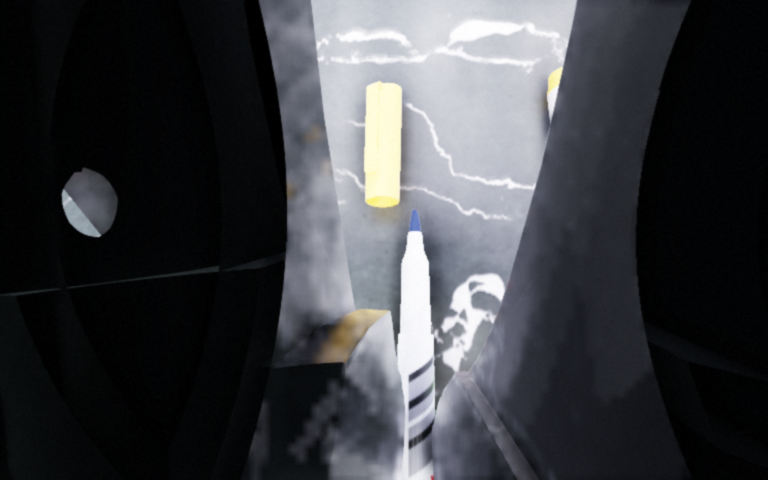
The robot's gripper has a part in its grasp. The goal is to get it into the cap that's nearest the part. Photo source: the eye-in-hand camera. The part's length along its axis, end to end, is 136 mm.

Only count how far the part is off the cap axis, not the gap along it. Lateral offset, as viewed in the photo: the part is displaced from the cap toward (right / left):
Right
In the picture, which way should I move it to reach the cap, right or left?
left
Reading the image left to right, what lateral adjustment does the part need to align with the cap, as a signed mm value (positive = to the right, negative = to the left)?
-10.2 mm
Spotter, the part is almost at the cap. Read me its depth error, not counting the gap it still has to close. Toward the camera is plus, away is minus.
+2.3 mm
